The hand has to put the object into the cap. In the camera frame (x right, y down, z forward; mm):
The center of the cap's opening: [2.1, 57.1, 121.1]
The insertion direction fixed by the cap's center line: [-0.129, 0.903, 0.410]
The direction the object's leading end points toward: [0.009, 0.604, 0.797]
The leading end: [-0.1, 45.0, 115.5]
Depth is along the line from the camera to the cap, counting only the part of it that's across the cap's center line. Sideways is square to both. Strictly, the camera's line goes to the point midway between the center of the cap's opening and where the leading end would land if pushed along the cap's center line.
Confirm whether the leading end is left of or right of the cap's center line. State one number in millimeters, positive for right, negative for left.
-3.8
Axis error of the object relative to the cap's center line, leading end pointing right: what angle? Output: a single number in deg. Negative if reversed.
2.8
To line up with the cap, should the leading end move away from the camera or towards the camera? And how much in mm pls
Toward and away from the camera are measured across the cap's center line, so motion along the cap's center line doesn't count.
Away, 0.7 mm
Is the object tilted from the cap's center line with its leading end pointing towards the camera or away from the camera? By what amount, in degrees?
Away, 29.3 deg
